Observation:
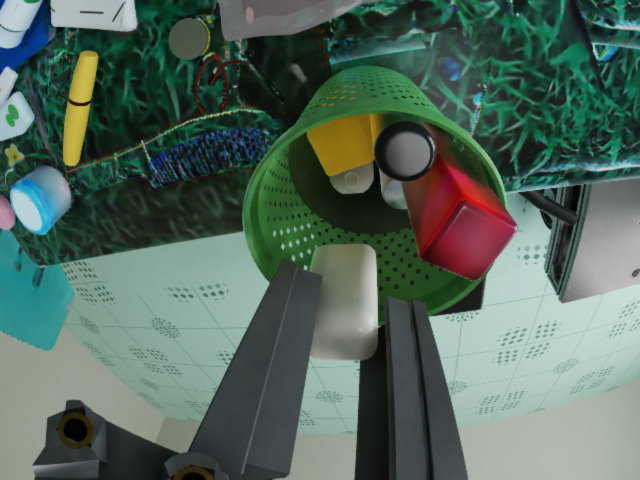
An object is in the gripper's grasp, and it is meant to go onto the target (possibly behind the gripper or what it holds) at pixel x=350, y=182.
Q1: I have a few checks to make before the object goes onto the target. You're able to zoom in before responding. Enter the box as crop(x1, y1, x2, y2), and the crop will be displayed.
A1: crop(210, 110, 460, 360)
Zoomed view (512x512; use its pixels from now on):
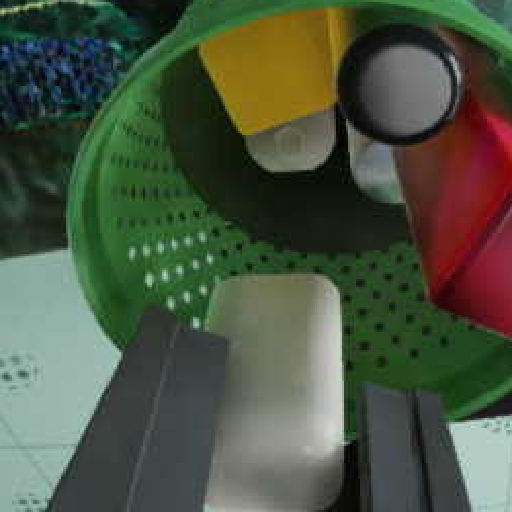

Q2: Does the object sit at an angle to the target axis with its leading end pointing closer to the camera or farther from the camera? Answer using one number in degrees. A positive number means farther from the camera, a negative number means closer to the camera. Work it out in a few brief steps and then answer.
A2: If it were straight, the object would be seen about 43° from end-on
It's seen about 38° from end-on
Its tail end leans 43 - 38 = 5° closer to the camera, so its leading end points farther from the camera
Answer: 5

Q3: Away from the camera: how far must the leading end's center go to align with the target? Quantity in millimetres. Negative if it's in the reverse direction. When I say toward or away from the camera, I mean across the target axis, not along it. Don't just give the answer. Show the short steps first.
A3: Leading end at (277, 323), target at (288, 148)
Gap along the axis ≈ 48.4 mm
Pushed straight on, it lands at (287, 179)
Its miss has a component of 30.7 px farther from the camera
Scale that way ≈ 3.85 px/mm
Offset = 30.7 / 3.85 = 8.0 mm
Answer: -8.0

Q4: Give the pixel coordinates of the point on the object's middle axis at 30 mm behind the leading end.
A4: (265, 456)

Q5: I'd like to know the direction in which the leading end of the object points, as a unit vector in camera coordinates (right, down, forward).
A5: [0.11, -0.55, 0.83]

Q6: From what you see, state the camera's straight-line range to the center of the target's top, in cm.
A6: 15.0 cm

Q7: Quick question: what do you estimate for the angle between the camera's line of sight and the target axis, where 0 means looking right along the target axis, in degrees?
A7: 28 degrees
